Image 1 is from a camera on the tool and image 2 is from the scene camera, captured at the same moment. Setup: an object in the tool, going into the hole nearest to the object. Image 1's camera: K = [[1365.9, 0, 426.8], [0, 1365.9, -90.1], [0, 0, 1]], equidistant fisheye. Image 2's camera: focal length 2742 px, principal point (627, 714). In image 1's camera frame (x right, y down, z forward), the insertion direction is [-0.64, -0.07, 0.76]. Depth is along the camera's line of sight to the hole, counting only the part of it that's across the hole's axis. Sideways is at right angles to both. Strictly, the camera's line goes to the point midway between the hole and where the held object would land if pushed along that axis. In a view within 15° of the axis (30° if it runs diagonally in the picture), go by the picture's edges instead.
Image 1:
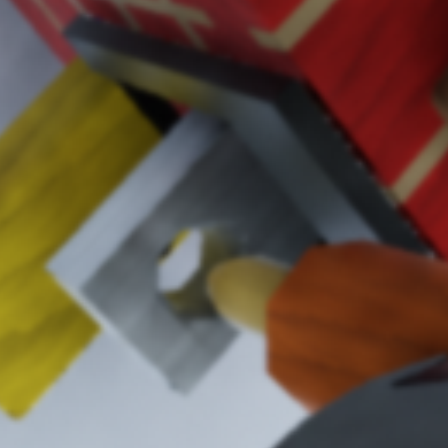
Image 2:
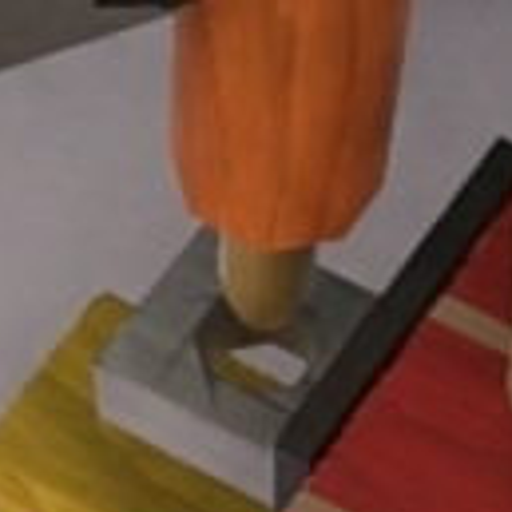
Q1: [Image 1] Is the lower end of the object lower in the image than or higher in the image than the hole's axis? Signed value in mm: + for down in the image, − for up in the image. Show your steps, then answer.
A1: Leading end at (221, 281), hole at (200, 272)
Gap along the axis ≈ 3.2 mm
Pushed straight in, it lands at (202, 270)
Its miss has a component of 2.0 px up in the image
Scale that way ≈ 11.32 px/mm
Offset = 2.0 / 11.32 = 0.2 mm
=> -0.2

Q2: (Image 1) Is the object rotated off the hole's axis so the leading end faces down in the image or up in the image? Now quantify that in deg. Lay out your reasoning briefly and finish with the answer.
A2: Leading end at (221, 281)
20 mm back along its center line: (369, 337)
If it were straight, that would be at (364, 355)
The difference has a component of 18.4 px up in the image
At about 13.34 px/mm, that's 18.4 / 13.34 = 1.4 mm
Its rear end leans asin(1.4 / 20) = 4° that way, so its leading end points down in the image
=> Down, 4°
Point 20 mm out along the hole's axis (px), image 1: (337, 344)
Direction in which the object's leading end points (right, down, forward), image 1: [-0.66, 0.00, 0.75]
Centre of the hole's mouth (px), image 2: (260, 338)
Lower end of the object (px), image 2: (262, 313)
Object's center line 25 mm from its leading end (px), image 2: (286, 74)
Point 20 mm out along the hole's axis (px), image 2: (256, 156)
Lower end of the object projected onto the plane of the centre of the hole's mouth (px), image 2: (262, 340)
